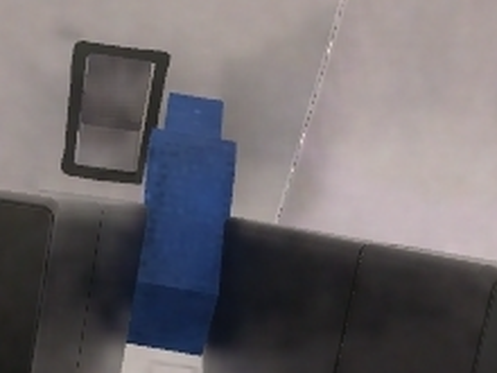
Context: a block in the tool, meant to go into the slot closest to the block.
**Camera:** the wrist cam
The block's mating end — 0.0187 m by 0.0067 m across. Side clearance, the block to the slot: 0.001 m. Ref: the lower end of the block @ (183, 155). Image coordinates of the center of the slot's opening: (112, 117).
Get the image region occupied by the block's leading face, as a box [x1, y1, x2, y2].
[146, 92, 223, 214]
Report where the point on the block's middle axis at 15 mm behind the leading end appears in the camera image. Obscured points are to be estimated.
(176, 243)
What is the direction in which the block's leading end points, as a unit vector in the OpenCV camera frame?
[0.08, -0.58, 0.81]
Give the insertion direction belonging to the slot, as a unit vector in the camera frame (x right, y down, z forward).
[0.08, -0.64, 0.76]
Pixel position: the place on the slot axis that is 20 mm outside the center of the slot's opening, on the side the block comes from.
(95, 236)
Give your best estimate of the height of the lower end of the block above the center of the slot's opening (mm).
7.6
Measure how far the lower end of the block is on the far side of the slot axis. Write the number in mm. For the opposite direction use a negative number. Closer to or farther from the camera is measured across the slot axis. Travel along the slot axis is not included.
-2.2
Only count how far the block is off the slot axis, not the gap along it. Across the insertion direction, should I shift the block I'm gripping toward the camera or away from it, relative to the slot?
I should shift it away from the camera.
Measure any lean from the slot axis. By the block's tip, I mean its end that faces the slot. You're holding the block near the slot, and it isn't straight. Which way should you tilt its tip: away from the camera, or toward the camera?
toward
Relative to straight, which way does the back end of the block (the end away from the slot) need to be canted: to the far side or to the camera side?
Far side
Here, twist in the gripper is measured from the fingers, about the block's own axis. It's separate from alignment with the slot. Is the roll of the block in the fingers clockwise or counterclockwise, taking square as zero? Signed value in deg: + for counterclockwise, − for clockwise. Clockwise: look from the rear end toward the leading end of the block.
0
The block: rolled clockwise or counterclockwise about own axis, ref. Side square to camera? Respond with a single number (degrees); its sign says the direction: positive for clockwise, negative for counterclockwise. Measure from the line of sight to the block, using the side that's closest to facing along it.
6
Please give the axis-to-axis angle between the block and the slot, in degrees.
5
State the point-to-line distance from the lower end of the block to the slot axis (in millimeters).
9.6
